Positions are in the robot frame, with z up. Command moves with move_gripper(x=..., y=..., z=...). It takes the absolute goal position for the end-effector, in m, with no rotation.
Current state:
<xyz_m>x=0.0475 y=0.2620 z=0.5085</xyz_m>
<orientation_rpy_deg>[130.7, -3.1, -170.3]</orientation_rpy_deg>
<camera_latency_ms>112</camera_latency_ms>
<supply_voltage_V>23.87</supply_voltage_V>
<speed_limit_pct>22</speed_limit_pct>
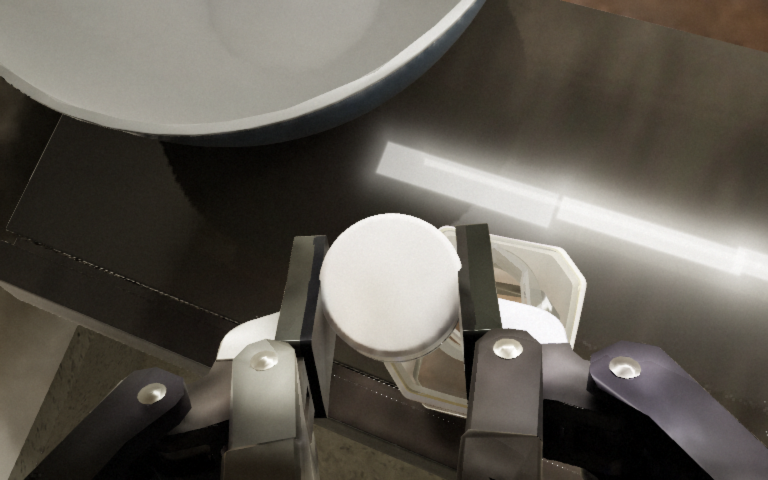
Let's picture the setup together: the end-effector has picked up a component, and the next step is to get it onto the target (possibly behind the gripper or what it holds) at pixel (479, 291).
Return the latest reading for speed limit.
22%
